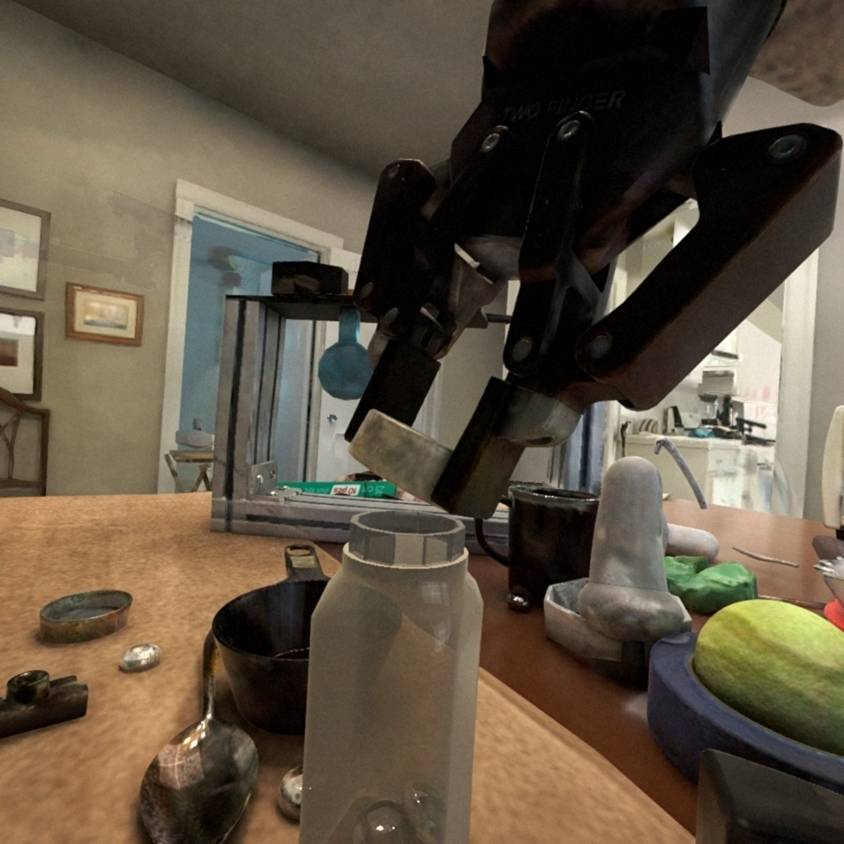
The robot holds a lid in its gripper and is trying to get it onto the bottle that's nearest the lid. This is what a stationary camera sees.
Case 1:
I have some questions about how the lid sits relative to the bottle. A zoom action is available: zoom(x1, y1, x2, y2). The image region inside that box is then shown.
zoom(280, 360, 510, 590)
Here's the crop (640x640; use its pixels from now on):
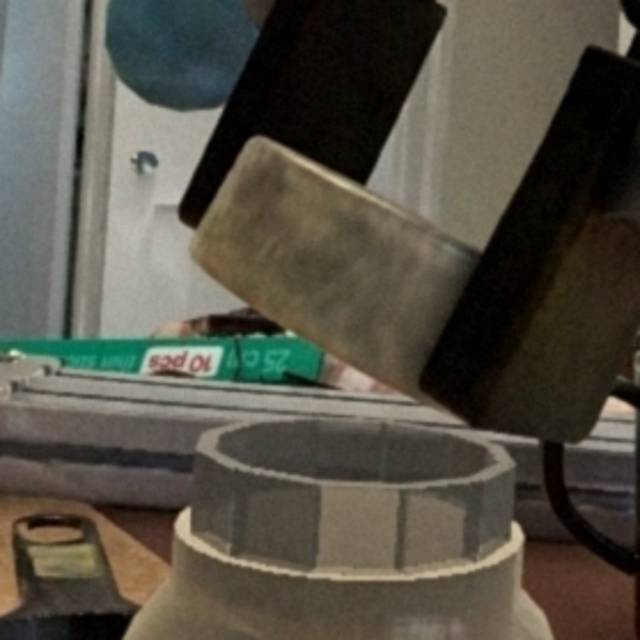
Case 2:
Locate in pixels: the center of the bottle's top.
[354, 447]
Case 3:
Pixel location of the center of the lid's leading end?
[347, 341]
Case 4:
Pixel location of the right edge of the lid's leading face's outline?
[508, 432]
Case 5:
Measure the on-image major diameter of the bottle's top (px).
319 px
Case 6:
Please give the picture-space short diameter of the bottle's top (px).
69 px
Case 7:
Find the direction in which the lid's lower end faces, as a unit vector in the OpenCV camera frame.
[-0.49, 0.87, -0.03]
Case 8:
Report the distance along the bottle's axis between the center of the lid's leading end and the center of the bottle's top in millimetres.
11.5 mm
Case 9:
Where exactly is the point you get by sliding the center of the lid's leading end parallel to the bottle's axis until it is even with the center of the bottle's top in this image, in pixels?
[340, 445]
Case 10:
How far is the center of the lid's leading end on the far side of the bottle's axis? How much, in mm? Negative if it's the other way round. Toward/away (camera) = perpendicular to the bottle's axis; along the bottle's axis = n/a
0.2
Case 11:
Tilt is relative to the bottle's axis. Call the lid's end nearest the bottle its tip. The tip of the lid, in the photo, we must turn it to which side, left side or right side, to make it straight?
right
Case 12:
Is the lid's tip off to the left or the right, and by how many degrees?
The left, 26°
